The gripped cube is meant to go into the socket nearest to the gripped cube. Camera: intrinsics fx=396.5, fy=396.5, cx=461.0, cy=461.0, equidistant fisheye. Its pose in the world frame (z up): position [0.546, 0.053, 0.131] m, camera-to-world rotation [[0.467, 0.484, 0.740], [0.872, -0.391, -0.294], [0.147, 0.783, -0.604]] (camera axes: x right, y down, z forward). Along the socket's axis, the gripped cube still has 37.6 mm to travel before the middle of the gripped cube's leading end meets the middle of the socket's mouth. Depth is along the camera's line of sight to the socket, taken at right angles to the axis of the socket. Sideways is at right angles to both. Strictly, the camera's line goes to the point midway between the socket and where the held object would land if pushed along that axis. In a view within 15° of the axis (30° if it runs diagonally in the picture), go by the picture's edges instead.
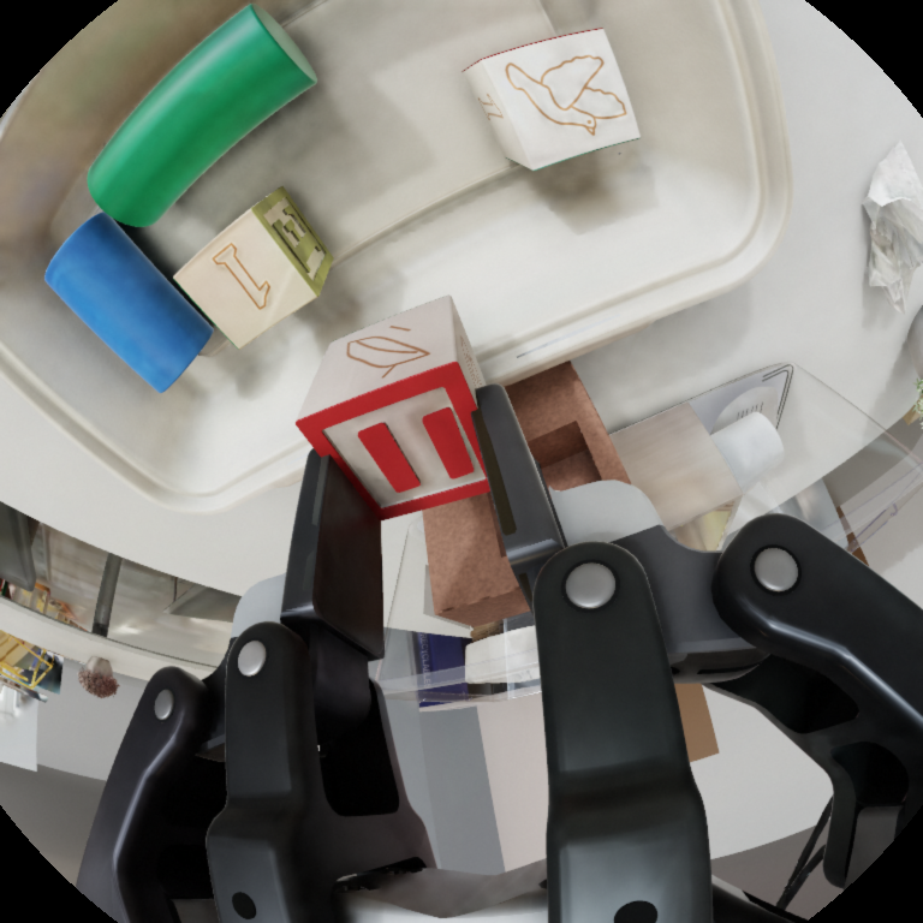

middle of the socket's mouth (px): [541, 485]
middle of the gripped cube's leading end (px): [437, 456]
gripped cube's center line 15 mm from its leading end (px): [410, 407]
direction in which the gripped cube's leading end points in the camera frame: [0.33, 0.67, 0.67]
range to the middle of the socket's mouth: 12.0 cm
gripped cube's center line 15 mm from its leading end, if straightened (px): [400, 419]
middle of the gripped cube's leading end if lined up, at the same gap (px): [490, 413]
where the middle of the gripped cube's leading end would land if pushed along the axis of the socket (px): [501, 517]

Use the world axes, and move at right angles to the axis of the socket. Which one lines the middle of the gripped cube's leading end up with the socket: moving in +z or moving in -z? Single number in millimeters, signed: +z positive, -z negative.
-5.0

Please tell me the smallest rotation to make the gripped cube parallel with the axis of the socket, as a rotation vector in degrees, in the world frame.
[0, 10, 10]

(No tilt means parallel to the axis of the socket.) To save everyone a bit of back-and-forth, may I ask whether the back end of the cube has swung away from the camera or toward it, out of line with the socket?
Away

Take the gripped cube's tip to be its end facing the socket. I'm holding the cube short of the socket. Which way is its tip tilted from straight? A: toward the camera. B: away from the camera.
A

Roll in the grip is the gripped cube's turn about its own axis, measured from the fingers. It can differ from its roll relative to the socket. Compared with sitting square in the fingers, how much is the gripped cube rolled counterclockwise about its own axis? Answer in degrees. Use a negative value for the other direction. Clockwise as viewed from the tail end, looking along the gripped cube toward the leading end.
-5

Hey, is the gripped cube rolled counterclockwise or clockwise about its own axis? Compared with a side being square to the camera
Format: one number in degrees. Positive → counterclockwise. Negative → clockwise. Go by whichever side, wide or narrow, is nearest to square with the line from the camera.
-19

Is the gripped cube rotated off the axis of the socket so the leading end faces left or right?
left

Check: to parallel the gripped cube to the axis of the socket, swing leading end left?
no

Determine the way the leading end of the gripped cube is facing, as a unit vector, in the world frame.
[0.97, -0.17, 0.17]

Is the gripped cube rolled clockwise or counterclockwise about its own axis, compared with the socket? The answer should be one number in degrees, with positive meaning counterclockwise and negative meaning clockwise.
-1

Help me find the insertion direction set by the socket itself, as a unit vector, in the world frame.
[1.00, 0.00, 0.00]
